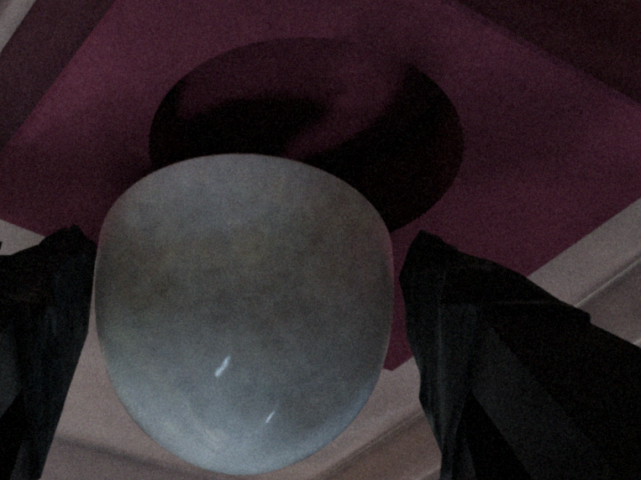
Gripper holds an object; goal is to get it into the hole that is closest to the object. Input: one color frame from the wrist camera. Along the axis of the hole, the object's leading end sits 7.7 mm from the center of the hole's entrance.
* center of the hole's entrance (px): [304, 153]
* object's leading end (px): [244, 248]
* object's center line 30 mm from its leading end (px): [236, 454]
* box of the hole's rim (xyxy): [148, 37, 463, 249]
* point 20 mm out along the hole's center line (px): [305, 280]
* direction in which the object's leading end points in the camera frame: [0.02, -0.69, 0.72]
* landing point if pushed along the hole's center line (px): [246, 203]

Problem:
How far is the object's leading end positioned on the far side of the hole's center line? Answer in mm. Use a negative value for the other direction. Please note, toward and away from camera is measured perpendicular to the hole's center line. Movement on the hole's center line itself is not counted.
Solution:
10

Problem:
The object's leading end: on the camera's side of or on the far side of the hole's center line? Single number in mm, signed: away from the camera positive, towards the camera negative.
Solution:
10

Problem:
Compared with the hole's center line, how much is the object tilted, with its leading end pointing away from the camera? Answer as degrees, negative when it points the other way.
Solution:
2

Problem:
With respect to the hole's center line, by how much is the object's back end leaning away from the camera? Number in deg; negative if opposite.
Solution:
-2
